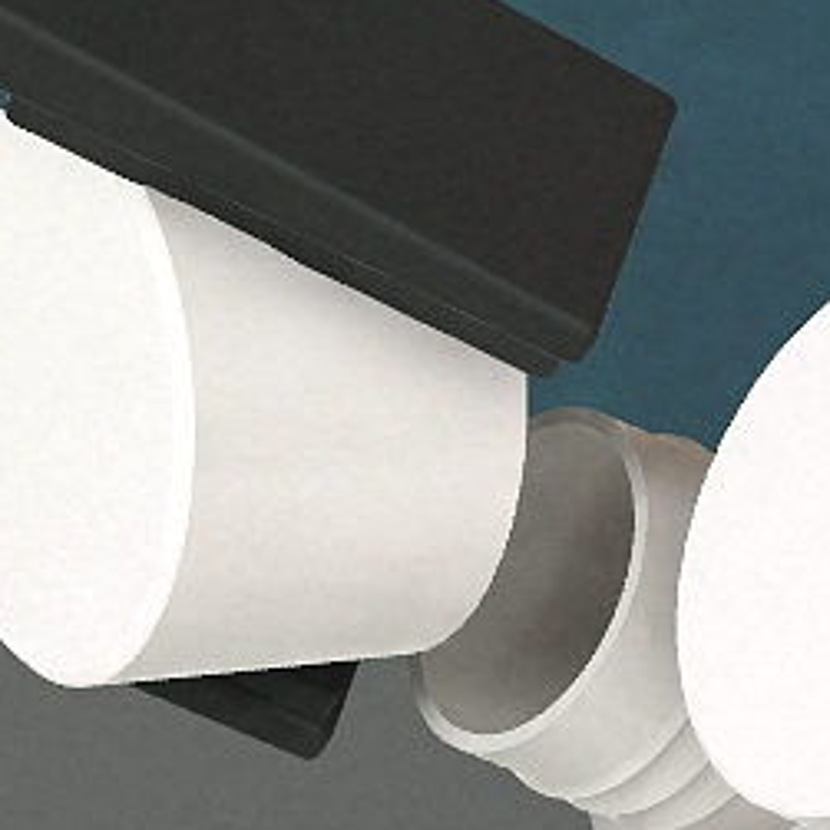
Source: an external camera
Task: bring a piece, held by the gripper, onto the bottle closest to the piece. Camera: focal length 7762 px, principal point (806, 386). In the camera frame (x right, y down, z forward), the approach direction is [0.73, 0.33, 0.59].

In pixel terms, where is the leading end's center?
(384, 365)
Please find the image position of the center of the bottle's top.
(524, 577)
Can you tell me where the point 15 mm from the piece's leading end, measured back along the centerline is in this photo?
(194, 380)
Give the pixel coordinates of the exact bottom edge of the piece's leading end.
(373, 646)
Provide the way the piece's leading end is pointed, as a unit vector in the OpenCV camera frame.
[0.85, -0.07, 0.53]
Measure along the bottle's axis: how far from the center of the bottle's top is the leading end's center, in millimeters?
18.5 mm
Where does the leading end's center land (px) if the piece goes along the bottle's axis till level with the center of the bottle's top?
(583, 452)
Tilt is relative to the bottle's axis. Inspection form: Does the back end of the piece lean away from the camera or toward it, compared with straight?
The back end leans 2° away from the camera.
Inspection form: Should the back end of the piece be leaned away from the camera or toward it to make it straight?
The back end should be leaned 2° toward the camera.
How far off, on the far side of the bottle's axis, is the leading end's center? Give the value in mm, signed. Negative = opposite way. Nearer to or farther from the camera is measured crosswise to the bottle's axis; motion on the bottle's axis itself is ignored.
-0.6
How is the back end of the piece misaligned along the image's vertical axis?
Tilted down
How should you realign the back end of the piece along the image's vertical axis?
Tilt it up
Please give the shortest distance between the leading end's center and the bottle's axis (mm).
9.8
